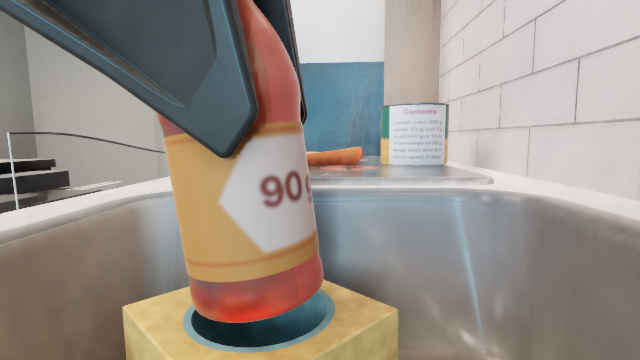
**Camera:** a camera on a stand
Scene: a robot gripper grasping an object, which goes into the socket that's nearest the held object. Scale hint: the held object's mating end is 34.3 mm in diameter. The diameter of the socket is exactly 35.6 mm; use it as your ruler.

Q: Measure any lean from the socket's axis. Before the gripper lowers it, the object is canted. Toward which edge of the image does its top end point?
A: Left
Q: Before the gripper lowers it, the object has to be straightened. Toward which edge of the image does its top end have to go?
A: Right
